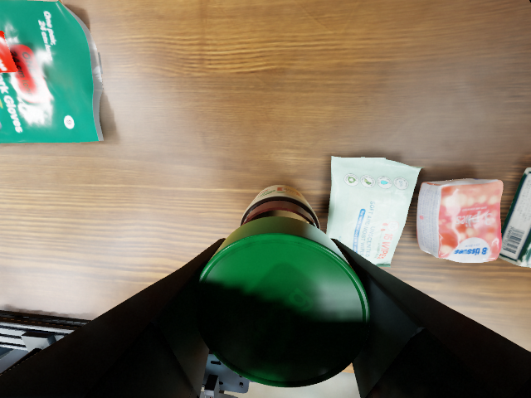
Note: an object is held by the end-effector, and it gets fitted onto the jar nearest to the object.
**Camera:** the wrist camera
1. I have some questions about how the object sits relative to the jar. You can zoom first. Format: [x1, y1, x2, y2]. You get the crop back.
[170, 160, 360, 350]
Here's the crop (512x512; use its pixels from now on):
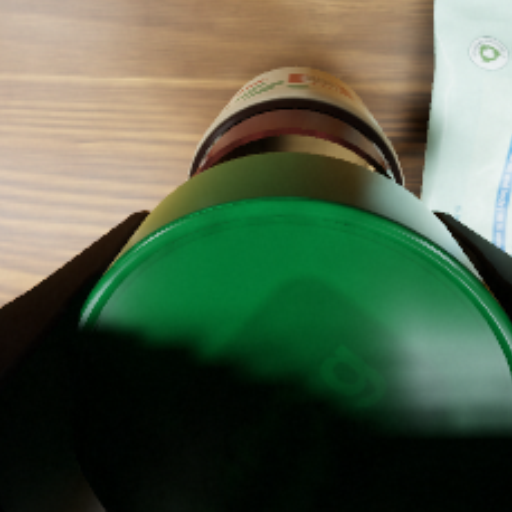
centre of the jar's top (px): [291, 239]
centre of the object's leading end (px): [290, 325]
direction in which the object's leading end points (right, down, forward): [0.10, -0.16, 0.98]
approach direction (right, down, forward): [0.10, -0.23, 0.97]
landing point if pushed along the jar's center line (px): [293, 240]
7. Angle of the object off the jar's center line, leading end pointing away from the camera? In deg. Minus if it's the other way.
4
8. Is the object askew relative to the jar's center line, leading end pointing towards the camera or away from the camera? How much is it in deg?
away, 4°
